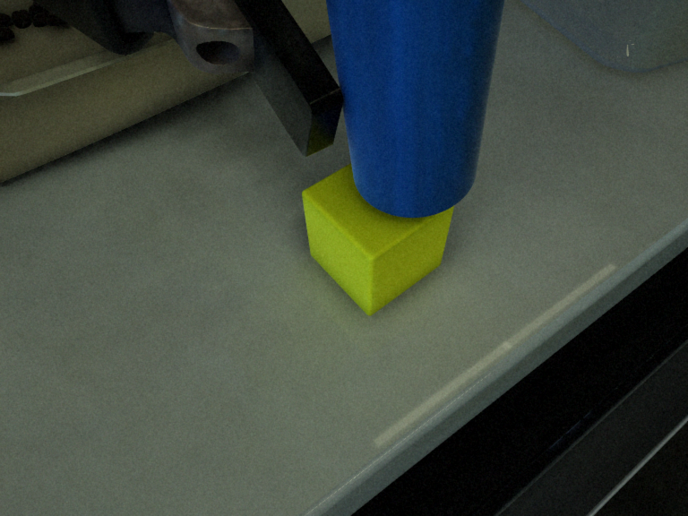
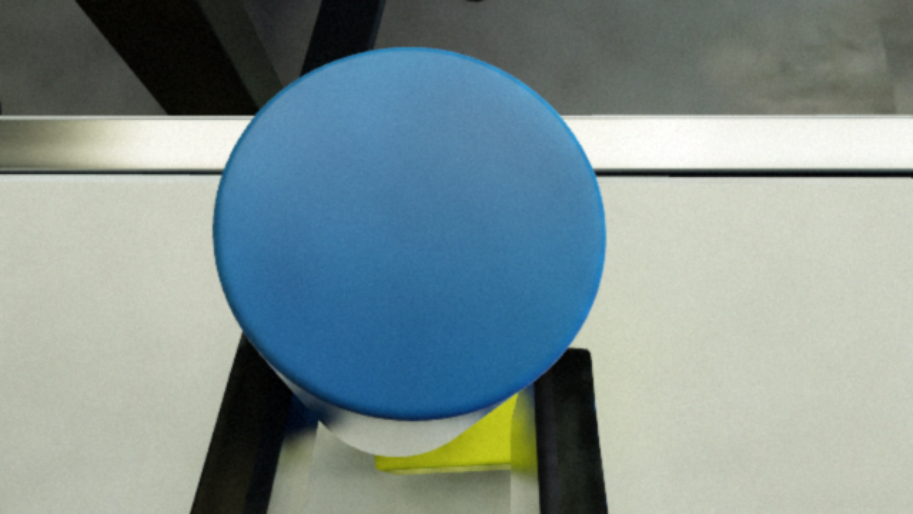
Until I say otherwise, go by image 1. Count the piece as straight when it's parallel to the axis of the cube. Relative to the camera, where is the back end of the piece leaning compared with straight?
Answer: Toward the camera
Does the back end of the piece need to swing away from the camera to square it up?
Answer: Yes
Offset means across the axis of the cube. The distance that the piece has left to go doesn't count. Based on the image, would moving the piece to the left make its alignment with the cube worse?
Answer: No
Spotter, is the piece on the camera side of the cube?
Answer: No
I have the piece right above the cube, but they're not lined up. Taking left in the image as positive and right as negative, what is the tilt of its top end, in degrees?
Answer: 6°
